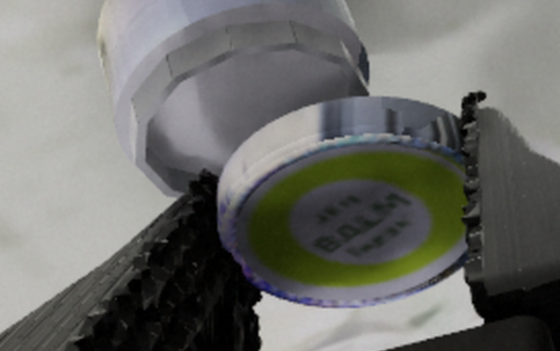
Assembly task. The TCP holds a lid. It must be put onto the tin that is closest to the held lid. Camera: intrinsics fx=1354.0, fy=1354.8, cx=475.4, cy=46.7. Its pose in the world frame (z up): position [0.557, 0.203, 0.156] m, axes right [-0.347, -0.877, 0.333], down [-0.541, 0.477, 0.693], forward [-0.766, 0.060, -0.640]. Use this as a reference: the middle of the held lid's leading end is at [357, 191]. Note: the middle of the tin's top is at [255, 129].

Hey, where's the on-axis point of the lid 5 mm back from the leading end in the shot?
[359, 218]
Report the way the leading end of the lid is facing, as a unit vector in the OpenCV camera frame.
[-0.13, -0.71, 0.69]
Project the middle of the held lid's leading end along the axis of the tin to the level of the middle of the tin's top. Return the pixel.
[335, 130]
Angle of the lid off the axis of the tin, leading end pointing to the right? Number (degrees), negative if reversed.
12
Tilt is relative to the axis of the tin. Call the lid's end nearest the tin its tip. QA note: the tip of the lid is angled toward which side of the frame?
Right
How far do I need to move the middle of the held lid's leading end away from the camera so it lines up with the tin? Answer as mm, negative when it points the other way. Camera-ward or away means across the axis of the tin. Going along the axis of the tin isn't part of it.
-6.4
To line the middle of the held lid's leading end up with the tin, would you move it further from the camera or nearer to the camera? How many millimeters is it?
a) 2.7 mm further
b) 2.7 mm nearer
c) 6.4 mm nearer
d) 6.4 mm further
c
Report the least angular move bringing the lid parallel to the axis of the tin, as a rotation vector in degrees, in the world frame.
[10, -6, 0]
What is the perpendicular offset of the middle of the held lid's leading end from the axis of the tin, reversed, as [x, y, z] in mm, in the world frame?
[9.2, 9.1, 0.0]
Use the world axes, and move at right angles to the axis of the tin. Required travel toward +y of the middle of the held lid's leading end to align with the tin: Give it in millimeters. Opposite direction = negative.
9.1
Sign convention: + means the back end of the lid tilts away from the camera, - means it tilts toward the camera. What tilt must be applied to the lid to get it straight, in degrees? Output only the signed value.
+3
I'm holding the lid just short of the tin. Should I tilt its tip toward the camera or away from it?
Toward the camera.
